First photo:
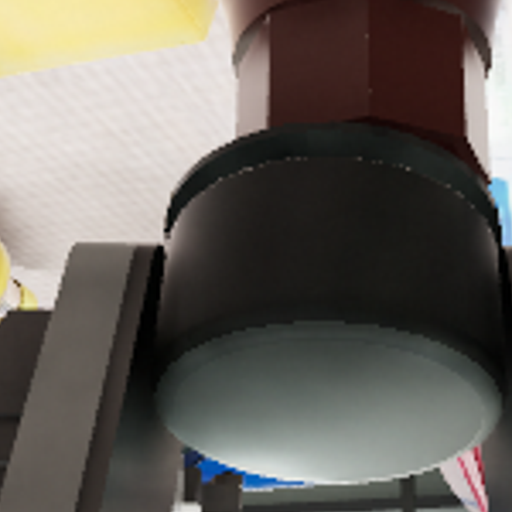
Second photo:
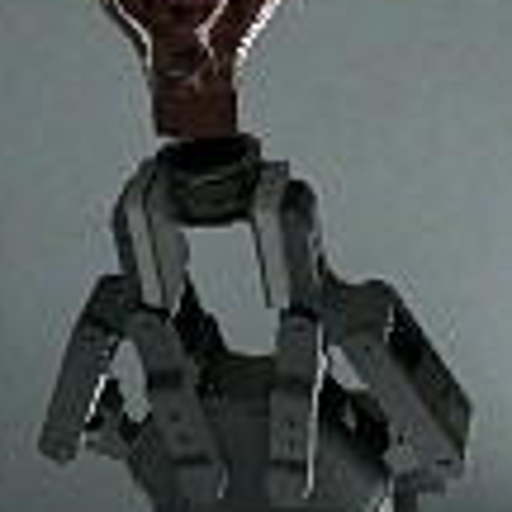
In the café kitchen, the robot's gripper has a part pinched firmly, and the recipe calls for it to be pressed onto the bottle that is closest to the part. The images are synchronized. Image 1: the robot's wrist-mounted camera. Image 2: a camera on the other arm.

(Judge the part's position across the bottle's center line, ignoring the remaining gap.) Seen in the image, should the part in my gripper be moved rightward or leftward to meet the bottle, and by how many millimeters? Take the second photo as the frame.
Leftward, 3.2 mm
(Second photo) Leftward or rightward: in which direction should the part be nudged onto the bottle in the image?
Leftward
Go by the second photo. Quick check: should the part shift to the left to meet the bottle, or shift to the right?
It should shift to the left.
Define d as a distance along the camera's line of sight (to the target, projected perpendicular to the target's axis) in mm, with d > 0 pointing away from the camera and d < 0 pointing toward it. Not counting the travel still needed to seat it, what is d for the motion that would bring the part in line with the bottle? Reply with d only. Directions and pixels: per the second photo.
-1.0
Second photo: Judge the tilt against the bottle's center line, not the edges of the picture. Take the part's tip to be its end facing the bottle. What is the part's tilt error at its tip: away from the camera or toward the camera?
The tip is off by 12° toward the camera.
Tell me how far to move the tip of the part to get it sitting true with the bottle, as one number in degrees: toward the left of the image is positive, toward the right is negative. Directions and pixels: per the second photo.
-5°
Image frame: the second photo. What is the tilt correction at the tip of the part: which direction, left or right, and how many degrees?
Right, 5°
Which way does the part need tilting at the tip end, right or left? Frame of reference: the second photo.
Right
